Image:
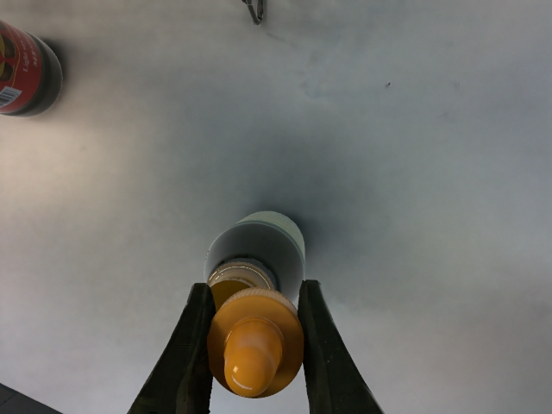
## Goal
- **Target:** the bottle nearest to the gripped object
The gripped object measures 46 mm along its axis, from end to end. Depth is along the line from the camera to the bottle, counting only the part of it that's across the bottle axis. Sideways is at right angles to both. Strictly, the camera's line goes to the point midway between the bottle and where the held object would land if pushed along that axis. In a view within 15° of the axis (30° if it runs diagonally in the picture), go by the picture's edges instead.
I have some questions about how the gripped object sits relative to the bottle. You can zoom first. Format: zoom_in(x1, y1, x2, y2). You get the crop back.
zoom_in(120, 174, 360, 414)
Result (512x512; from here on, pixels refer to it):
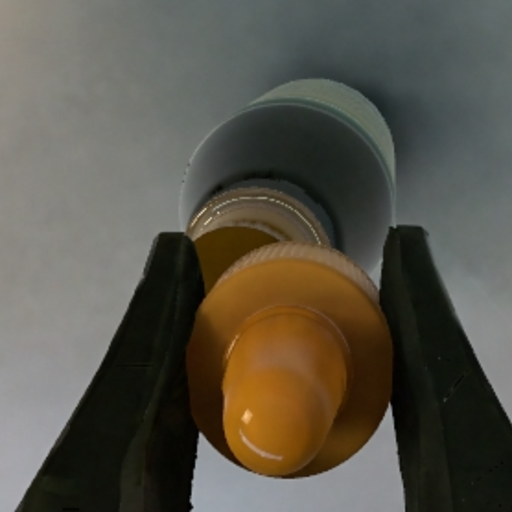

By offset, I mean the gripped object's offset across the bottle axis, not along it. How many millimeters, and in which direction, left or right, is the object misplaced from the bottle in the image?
11.7 mm, right

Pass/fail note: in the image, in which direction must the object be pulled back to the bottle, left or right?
Left

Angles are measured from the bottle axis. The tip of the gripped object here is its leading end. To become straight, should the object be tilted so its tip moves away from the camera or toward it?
It should be tilted so its tip moves toward the camera.
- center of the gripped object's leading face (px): (295, 338)
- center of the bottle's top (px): (238, 295)
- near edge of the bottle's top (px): (265, 231)
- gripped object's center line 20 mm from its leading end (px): (287, 370)
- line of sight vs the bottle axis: 22 deg
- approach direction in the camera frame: [0.07, -0.07, 1.00]
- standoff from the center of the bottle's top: 14.4 mm
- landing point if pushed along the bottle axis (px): (304, 307)
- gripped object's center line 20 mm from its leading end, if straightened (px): (278, 394)
